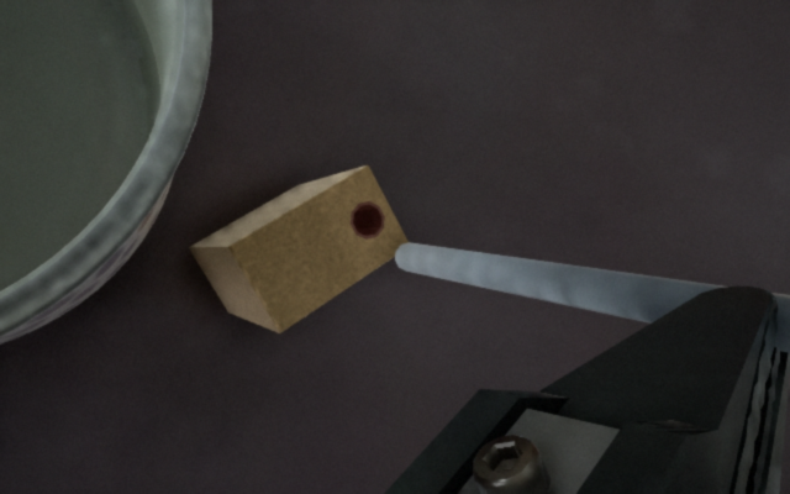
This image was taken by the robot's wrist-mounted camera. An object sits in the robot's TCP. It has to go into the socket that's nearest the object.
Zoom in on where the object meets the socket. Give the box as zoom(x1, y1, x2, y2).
zoom(330, 180, 510, 360)
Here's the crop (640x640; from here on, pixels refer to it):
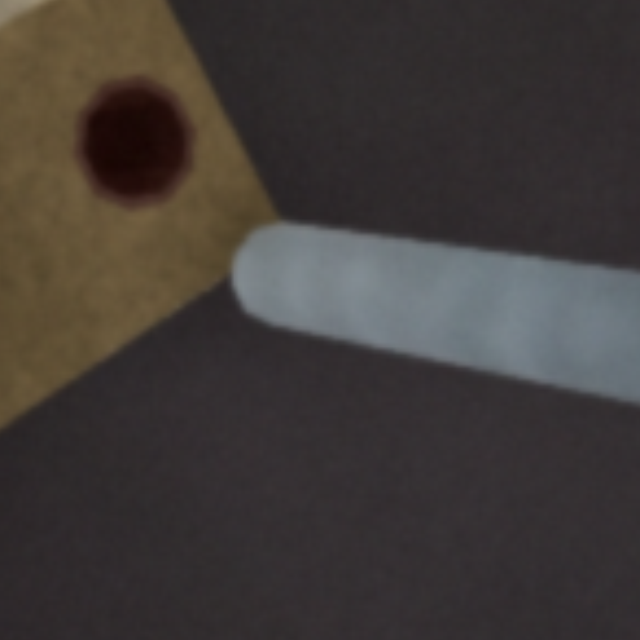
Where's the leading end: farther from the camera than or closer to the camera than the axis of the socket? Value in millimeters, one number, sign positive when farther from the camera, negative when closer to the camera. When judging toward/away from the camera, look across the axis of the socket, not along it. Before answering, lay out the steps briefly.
Leading end at (269, 272), socket at (135, 142)
Gap along the axis ≈ 0.9 mm
Pushed straight in, it lands at (263, 272)
Its miss has a component of 122.7 px farther from the camera
Scale that way ≈ 14.37 px/mm
Offset = 122.7 / 14.37 = 8.5 mm
Answer: 8.5
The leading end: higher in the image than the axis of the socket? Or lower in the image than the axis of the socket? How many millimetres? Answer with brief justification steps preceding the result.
Leading end at (269, 272), socket at (135, 142)
Gap along the axis ≈ 0.9 mm
Pushed straight in, it lands at (263, 272)
Its miss has a component of 133.9 px down in the image
Scale that way ≈ 16.08 px/mm
Offset = 133.9 / 16.08 = 8.3 mm
Answer: 8.3 mm lower
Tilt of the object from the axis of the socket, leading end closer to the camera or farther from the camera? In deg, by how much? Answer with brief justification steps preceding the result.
Leading end at (269, 272)
30 mm back along its center line: (571, 325)
If it were straight, that would be at (541, 277)
The difference has a component of 30.3 px farther from the camera
At about 16.12 px/mm, that's 30.3 / 16.12 = 1.9 mm
Its rear end leans asin(1.9 / 30) = 4° that way, so its leading end points closer to the camera
Answer: 4° closer
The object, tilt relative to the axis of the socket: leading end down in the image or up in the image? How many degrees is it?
5° up
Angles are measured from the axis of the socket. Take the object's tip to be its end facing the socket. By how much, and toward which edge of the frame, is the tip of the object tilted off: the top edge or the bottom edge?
5° toward the top edge
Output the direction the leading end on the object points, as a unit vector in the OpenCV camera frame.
[-0.51, -0.08, 0.86]
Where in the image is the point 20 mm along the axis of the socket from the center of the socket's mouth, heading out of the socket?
(288, 127)
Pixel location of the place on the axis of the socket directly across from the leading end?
(141, 142)
